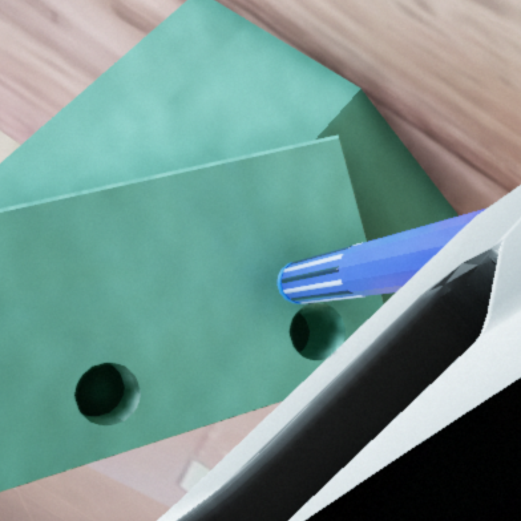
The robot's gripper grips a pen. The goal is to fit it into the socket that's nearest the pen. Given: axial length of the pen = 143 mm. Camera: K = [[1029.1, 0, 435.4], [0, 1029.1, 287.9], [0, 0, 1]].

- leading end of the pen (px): (296, 283)
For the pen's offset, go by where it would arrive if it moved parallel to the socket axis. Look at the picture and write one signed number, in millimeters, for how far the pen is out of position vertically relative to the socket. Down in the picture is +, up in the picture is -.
-8 mm
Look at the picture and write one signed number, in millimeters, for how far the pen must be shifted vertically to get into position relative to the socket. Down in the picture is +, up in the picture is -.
+8 mm
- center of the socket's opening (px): (317, 331)
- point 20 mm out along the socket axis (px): (358, 330)
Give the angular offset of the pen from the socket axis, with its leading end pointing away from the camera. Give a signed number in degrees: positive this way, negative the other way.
3
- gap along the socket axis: 3 mm
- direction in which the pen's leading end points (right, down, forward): [-0.36, 0.04, 0.93]
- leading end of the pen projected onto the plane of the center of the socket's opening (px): (291, 283)
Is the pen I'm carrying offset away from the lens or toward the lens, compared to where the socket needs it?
It's offset toward the lens.
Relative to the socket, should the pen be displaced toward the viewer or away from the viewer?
Away from the viewer
